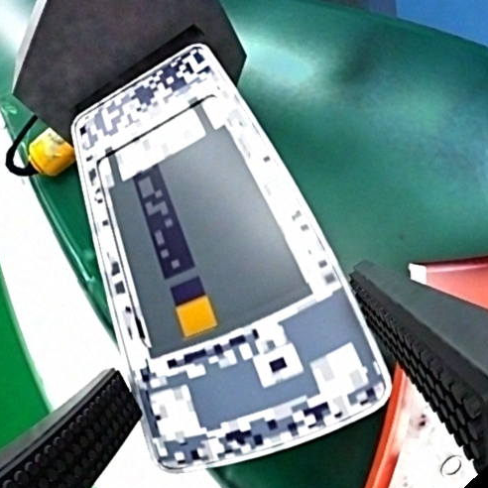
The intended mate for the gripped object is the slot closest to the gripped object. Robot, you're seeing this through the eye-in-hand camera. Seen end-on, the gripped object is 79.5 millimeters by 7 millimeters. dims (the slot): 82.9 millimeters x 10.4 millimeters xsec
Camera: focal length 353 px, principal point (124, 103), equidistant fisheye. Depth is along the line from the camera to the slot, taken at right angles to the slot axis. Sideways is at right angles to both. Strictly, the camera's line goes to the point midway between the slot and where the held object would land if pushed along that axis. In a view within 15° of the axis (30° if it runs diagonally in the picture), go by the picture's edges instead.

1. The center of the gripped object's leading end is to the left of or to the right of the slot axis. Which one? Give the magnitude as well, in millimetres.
2.2 mm left

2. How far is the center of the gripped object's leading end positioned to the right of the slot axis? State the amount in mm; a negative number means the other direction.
-2.2

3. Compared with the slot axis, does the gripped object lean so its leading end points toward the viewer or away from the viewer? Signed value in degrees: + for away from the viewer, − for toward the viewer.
-9

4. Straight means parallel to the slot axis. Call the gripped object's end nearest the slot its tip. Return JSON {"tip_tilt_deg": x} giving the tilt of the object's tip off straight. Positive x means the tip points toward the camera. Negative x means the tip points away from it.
{"tip_tilt_deg": 9}

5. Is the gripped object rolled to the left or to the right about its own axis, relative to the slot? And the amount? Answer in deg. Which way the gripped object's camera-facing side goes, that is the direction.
1° right

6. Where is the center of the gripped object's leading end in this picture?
(136, 84)

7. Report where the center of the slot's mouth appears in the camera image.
(136, 73)

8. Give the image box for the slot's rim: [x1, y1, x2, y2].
[68, 21, 205, 121]

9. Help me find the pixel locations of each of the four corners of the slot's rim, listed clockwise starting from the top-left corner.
(68, 110), (197, 21), (205, 36), (80, 121)

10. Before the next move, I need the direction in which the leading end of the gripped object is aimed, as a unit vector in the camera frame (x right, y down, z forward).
[-0.24, -0.69, 0.69]

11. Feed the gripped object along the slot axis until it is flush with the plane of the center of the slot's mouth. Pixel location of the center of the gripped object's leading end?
(131, 74)

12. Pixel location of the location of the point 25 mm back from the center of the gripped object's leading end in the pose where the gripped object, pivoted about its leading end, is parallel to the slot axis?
(148, 114)
